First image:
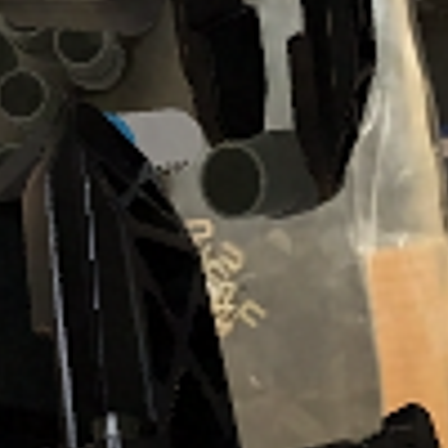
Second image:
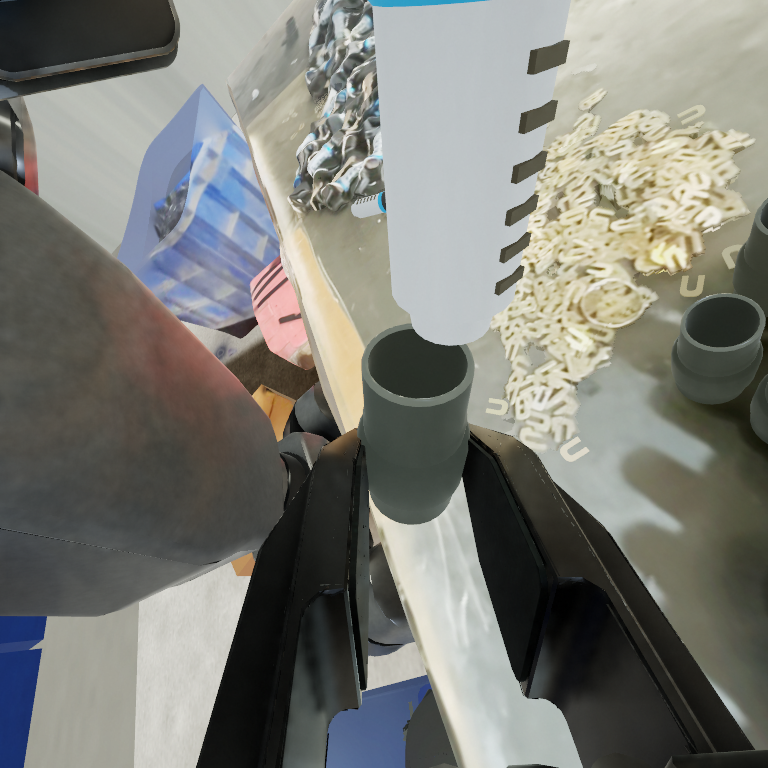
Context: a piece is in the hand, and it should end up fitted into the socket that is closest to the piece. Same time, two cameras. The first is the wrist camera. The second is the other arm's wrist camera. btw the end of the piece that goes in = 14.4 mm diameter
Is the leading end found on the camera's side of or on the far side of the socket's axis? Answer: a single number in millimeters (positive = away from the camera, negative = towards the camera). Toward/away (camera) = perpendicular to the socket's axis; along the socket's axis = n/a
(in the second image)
-11.5
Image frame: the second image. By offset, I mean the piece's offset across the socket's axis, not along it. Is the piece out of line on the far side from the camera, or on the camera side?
On the camera side, 11.5 mm.
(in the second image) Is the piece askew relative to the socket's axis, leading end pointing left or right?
right
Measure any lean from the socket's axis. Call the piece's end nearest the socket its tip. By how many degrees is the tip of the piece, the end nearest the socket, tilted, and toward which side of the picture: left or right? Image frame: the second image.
2.5° to the right
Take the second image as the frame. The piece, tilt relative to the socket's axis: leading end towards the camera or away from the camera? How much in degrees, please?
towards, 1.6°
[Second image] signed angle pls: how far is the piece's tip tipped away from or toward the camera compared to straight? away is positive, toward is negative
-1.6°
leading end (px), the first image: [185, 137]
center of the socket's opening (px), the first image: [230, 181]
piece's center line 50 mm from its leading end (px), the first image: [45, 159]
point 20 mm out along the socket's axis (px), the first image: [186, 188]
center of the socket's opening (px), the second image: [417, 358]
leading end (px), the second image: [450, 320]
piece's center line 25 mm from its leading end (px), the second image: [464, 78]
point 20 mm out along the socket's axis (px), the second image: [421, 261]
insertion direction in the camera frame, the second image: [0.03, 0.67, 0.74]
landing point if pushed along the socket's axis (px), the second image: [440, 410]
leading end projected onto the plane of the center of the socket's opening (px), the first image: [226, 134]
